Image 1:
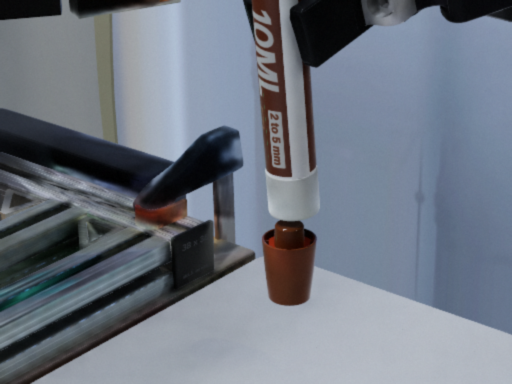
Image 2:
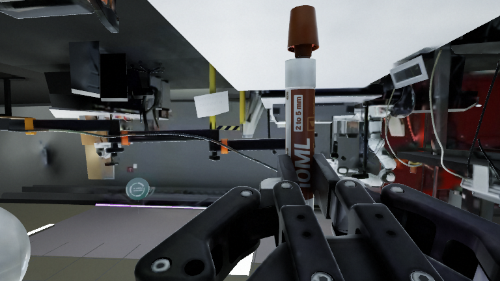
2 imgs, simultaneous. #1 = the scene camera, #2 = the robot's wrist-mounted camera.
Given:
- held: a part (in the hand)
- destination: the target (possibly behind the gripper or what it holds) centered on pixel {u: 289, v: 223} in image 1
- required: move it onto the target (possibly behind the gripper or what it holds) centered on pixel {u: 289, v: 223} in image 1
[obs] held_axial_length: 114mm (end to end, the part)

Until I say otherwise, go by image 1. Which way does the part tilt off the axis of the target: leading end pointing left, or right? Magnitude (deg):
right, 4 degrees

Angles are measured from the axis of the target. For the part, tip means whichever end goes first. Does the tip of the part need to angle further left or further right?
Further left

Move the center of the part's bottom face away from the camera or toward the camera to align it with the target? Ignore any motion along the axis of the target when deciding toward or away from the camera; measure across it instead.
toward

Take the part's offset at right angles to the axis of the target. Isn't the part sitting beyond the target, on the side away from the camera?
Yes

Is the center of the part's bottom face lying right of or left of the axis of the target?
right

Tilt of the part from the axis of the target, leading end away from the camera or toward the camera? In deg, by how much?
away, 4 degrees

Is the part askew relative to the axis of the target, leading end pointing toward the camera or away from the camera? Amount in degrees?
away, 4 degrees
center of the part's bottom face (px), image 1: (294, 209)
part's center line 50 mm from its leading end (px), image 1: (284, 75)
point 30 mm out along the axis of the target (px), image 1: (289, 142)
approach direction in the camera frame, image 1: [0.01, 0.92, 0.40]
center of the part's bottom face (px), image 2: (300, 60)
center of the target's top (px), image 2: (303, 57)
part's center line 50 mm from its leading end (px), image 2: (299, 145)
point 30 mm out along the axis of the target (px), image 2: (303, 107)
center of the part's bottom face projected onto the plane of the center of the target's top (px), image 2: (300, 55)
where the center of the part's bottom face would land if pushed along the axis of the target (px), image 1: (294, 216)

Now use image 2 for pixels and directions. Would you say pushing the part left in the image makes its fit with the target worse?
Yes

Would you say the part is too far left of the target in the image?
Yes

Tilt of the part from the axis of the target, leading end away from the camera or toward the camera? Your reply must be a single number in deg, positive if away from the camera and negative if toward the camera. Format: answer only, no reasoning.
-5

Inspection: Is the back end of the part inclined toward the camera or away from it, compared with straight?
The back end is inclined 5° away from the camera.
